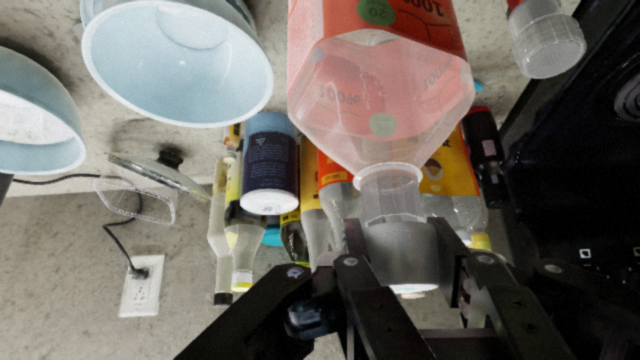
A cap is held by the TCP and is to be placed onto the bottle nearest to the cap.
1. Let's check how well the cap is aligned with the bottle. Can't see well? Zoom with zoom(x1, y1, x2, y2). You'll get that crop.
zoom(340, 160, 480, 300)
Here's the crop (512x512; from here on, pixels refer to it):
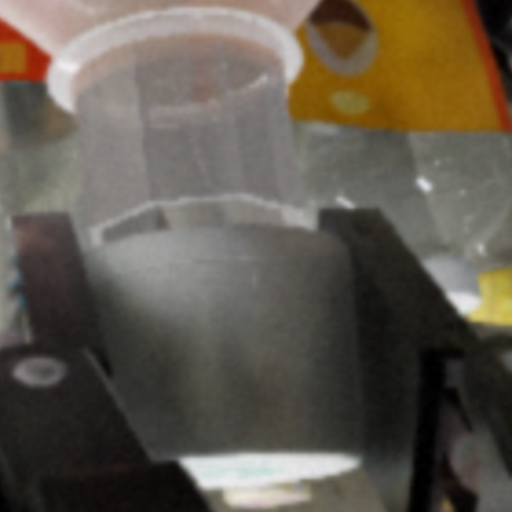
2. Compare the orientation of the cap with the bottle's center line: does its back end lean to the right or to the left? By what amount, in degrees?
Left, 1°
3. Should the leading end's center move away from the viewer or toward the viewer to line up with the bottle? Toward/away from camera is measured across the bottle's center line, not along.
Away
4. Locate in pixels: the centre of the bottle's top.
(195,234)
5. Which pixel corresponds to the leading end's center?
(204,263)
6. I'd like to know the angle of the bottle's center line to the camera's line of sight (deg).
71°
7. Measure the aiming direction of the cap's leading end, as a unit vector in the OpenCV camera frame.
[-0.03, -0.92, 0.39]
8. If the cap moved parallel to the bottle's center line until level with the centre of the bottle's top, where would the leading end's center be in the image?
(198,217)
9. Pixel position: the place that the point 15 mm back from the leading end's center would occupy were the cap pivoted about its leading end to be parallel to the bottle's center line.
(221,392)
